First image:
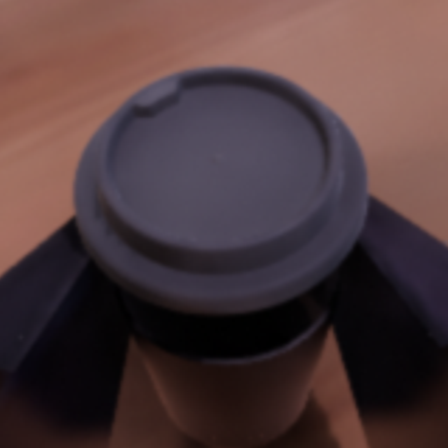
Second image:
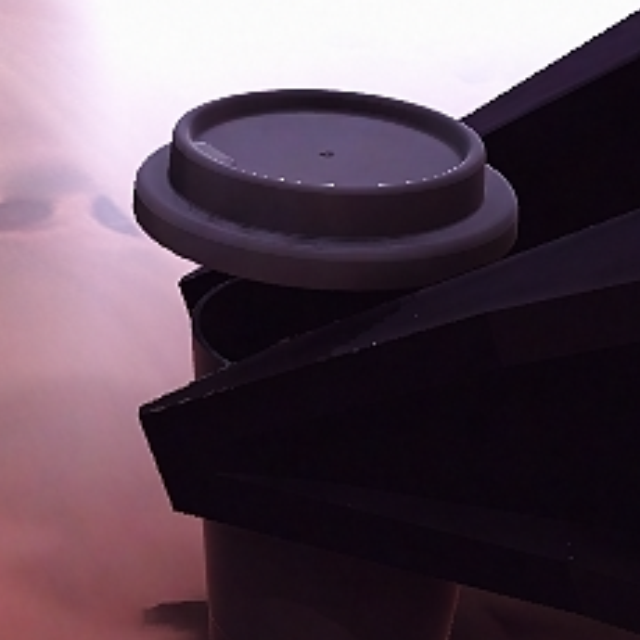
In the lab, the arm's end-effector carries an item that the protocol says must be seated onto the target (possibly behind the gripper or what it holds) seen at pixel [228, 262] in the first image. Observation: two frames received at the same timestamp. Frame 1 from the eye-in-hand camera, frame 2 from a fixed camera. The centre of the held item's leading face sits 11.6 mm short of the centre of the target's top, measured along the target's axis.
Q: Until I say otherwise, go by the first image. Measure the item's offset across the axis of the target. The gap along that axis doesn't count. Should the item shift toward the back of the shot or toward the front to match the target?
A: Toward the front
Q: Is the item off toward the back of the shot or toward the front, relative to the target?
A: Toward the back
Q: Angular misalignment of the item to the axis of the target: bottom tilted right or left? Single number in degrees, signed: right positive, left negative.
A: 0
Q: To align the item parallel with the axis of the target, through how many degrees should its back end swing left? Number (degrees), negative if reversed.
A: 0
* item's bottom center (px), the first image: [220, 190]
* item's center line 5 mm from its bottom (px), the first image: [218, 165]
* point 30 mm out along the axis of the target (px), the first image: [216, 104]
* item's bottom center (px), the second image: [322, 213]
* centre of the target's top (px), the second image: [348, 325]
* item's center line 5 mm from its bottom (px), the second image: [326, 164]
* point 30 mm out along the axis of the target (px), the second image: [365, 29]
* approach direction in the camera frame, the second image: [-0.01, 0.95, 0.32]
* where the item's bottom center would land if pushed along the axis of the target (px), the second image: [317, 324]
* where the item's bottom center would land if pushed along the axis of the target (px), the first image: [224, 244]
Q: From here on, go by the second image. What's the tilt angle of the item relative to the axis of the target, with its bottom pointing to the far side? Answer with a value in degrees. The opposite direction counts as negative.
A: 0
